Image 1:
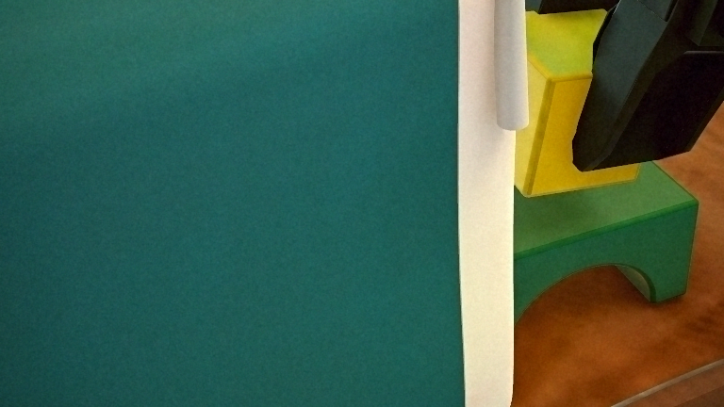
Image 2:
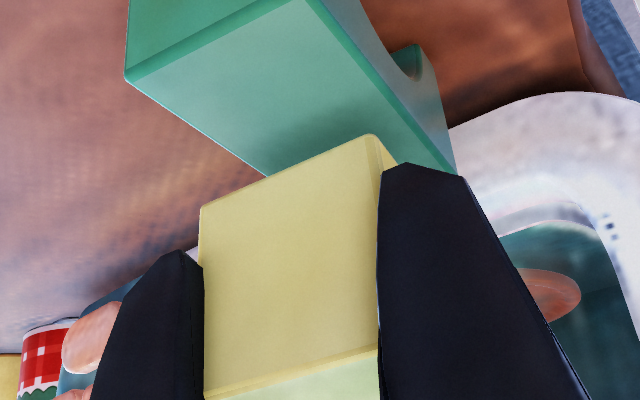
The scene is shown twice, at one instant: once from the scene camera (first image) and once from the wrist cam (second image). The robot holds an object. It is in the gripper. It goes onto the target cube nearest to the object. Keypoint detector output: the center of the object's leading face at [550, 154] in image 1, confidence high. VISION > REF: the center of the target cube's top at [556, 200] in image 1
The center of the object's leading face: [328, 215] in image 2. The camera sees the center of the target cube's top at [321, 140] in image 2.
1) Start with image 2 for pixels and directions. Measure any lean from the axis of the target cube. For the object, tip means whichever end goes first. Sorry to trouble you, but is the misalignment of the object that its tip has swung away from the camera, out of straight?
Yes
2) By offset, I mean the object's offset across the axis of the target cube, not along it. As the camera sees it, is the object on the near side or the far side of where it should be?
the far side
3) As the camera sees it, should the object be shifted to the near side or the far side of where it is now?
the near side
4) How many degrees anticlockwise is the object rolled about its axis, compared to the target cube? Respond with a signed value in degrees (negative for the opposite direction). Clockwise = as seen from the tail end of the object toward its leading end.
-1
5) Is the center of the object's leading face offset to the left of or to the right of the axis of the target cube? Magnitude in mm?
left, 0.3 mm
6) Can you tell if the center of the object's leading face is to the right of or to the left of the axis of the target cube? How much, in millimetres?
left, 0.3 mm
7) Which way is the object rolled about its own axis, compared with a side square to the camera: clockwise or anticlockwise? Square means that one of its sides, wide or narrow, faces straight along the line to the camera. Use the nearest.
anticlockwise
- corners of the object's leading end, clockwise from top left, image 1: [467, 128], [573, 114], [638, 182], [524, 200]
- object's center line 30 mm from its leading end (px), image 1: [577, 38]
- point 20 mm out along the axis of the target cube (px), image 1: [559, 129]
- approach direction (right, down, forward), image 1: [0.07, 0.81, 0.58]
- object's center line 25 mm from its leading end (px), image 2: [344, 367]
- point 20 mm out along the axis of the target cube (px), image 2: [334, 251]
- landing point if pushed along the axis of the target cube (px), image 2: [320, 146]
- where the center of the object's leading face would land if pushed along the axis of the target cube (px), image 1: [548, 200]
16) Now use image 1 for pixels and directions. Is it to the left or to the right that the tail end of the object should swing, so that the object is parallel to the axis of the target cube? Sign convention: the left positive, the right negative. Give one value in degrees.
9
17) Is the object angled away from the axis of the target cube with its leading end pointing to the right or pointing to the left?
left
